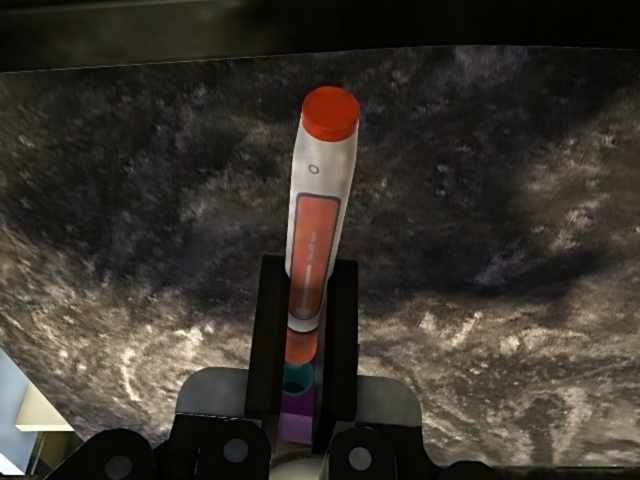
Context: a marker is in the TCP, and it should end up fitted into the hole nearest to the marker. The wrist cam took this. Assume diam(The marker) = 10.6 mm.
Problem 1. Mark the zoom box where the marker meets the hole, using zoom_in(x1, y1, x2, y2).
zoom_in(200, 280, 380, 460)
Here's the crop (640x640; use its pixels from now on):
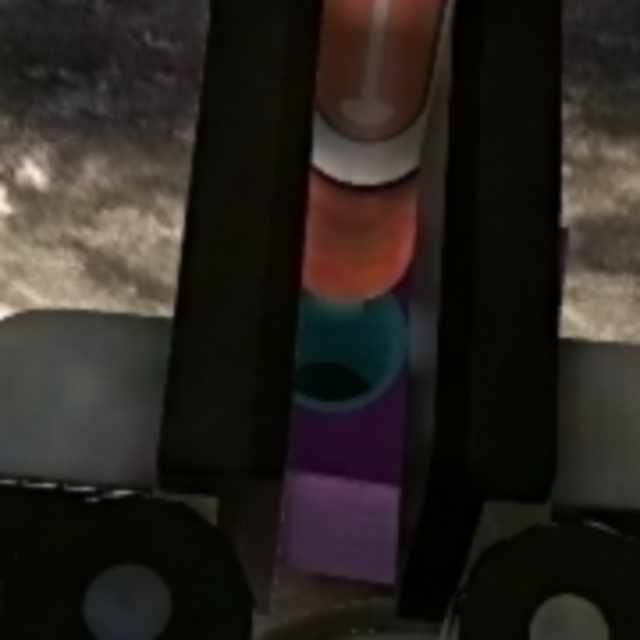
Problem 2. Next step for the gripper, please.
Shift the marker 0.0020 m farther from the camera. Then push it straight in.
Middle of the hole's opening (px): [332, 337]
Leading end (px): [347, 239]
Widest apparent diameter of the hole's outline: 131 px
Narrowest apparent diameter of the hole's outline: 127 px
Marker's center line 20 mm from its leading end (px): [362, 138]
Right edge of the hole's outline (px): [397, 345]
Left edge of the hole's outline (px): [267, 329]
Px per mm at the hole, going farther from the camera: 11.0
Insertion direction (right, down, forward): [-0.07, 0.49, 0.87]
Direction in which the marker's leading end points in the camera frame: [-0.08, 0.49, 0.87]
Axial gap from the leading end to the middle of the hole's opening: 0.0311 m
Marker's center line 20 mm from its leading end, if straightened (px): [360, 141]
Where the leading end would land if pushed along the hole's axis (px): [332, 359]
